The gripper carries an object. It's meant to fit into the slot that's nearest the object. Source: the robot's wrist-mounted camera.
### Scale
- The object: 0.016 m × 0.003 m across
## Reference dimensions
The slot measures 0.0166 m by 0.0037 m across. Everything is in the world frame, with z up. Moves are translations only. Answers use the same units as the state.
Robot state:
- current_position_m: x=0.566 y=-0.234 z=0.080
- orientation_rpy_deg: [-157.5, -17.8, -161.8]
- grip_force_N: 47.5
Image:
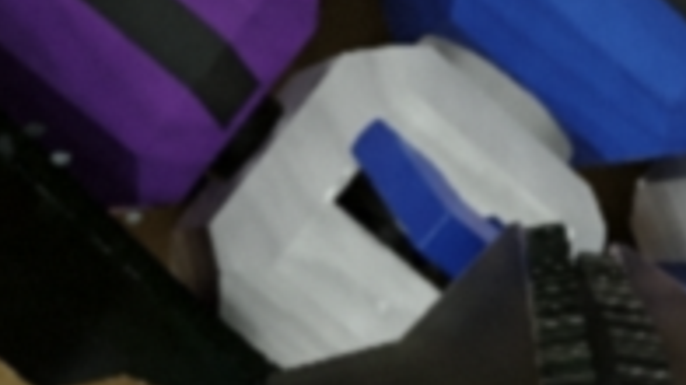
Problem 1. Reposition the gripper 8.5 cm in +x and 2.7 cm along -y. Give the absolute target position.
x=0.651 y=-0.261 z=0.080
